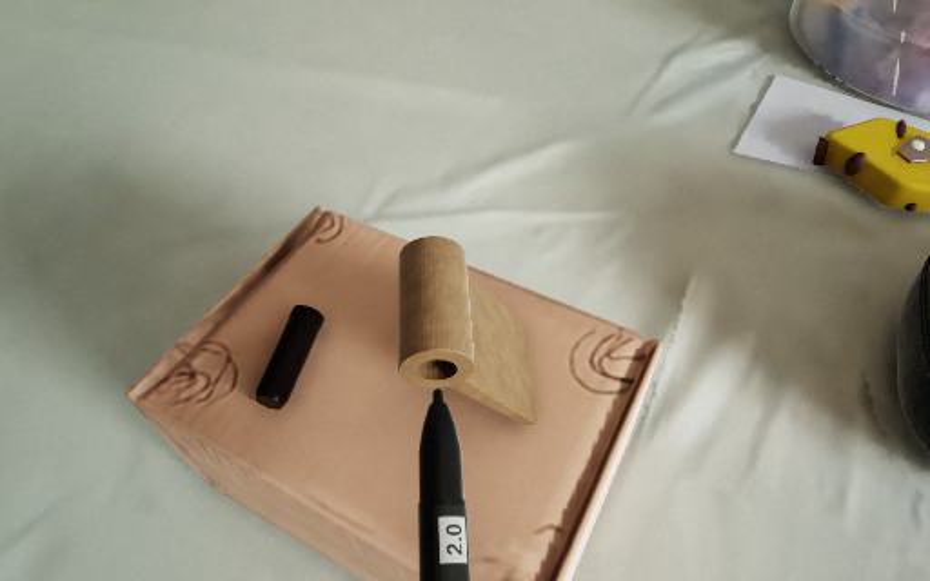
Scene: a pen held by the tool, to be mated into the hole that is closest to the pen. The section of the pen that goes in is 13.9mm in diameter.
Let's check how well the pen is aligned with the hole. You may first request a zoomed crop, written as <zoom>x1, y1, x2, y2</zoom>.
<zoom>310, 300, 560, 550</zoom>
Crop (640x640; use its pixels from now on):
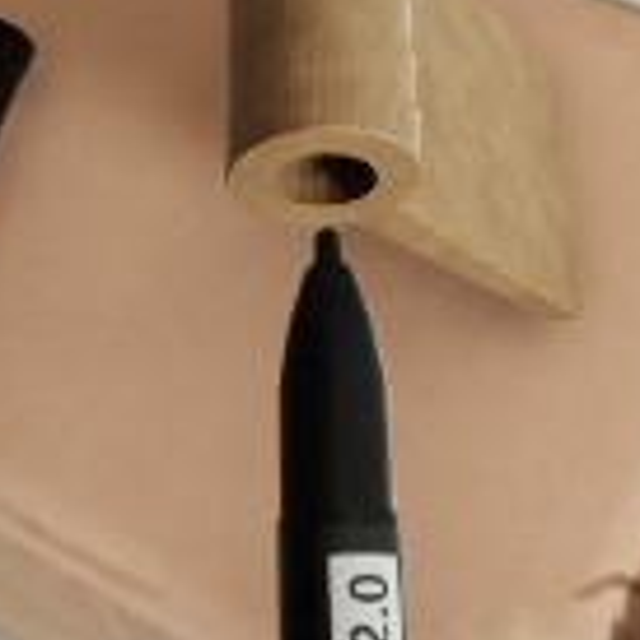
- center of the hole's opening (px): (324, 180)
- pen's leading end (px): (326, 223)
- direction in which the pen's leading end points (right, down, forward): [-0.06, -0.88, 0.48]
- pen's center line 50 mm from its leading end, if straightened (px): (342, 615)
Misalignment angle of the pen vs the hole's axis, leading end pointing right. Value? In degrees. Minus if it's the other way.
0
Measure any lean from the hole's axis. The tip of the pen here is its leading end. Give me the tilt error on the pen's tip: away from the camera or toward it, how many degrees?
Toward the camera, 8°
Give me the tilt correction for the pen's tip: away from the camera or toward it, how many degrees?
Away from the camera, 8°
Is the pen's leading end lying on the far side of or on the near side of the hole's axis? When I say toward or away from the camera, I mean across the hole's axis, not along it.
near side
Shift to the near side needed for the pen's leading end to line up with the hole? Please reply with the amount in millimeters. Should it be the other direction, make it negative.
-8
